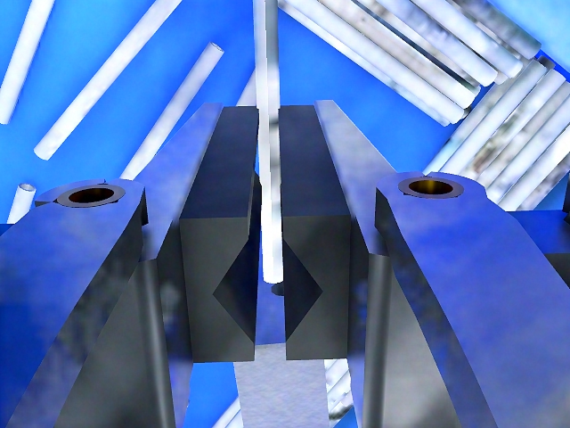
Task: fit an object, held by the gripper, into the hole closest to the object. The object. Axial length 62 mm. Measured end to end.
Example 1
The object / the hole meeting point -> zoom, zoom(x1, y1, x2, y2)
zoom(190, 130, 360, 300)
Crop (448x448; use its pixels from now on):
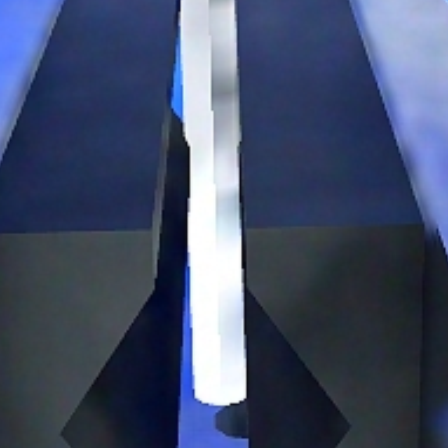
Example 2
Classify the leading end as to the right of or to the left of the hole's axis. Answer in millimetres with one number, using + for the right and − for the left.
-2.6
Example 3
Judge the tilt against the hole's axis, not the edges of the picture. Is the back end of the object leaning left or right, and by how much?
Right, 4°
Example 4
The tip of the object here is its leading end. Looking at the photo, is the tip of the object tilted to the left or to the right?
To the left.
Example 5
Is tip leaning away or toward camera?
toward
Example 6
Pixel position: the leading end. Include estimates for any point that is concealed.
x=221, y=391
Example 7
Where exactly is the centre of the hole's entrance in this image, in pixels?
x=253, y=417
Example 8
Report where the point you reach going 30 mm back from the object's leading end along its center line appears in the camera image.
x=210, y=61
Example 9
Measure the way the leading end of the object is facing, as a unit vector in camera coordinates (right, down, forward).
[0.02, 0.93, 0.37]
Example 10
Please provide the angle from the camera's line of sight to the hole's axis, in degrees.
59°
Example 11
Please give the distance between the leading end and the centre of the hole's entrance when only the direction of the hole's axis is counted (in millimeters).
3.2 mm
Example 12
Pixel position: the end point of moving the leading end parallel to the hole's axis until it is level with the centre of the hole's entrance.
x=225, y=422
